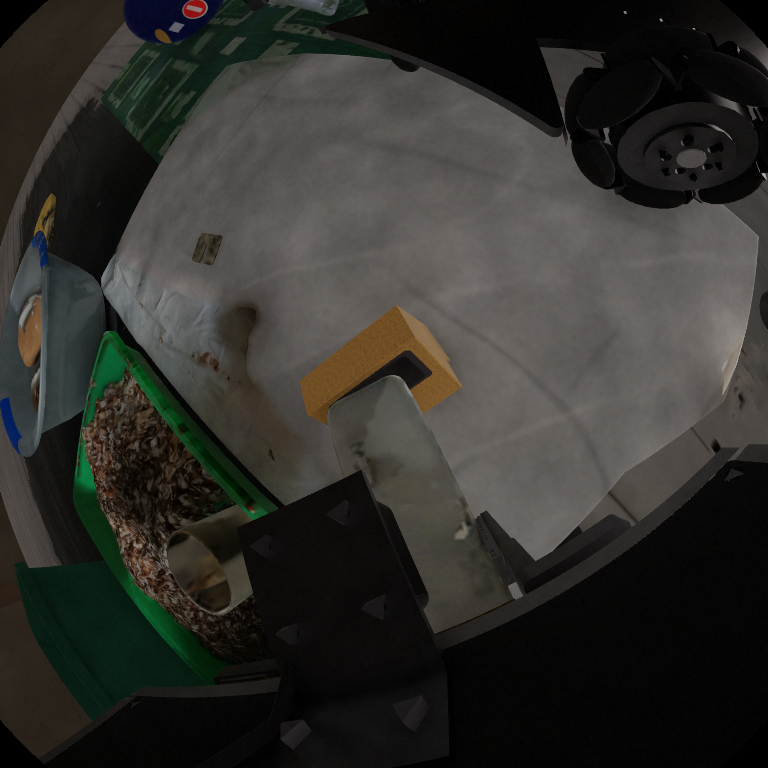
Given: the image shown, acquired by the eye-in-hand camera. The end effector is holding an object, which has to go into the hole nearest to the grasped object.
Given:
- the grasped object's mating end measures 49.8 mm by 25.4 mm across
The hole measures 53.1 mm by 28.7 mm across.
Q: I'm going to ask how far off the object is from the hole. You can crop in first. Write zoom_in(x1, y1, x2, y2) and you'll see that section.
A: zoom_in(170, 290, 560, 680)
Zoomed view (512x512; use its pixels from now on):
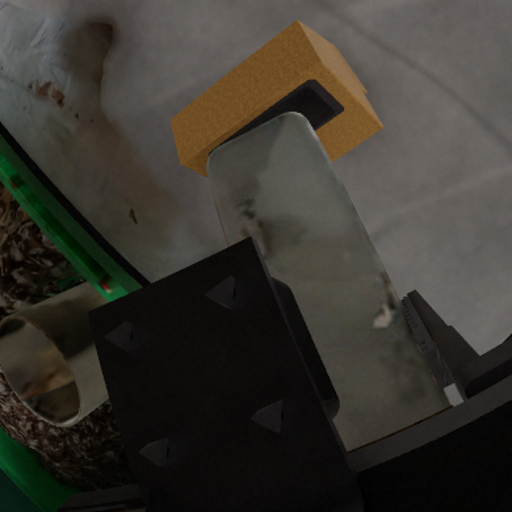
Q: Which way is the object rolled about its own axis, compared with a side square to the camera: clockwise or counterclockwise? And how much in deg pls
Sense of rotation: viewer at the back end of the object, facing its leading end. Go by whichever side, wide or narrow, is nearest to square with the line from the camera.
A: Counterclockwise, 9°
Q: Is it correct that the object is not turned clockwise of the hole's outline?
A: No
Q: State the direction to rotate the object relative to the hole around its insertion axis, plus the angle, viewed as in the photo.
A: counterclockwise, 14°
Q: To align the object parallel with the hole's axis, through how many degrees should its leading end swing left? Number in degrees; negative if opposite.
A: -1
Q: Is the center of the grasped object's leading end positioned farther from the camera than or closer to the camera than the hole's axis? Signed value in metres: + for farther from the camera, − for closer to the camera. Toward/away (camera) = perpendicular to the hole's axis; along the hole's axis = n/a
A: -0.002
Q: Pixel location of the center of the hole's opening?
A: (276, 131)
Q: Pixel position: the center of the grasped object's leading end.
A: (259, 143)
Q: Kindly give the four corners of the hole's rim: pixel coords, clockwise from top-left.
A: (214, 152), (306, 84), (337, 112), (251, 171)
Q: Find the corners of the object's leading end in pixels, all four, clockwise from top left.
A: (208, 149), (289, 107), (306, 137), (232, 174)
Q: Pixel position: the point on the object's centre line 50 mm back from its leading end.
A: (297, 236)
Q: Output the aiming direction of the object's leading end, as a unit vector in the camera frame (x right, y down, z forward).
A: [-0.33, -0.72, 0.62]
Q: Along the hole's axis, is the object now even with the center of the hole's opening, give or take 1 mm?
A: No
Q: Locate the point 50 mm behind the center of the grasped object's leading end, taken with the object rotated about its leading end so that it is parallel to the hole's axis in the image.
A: (295, 237)
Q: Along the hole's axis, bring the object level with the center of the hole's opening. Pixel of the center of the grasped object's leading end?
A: (257, 136)
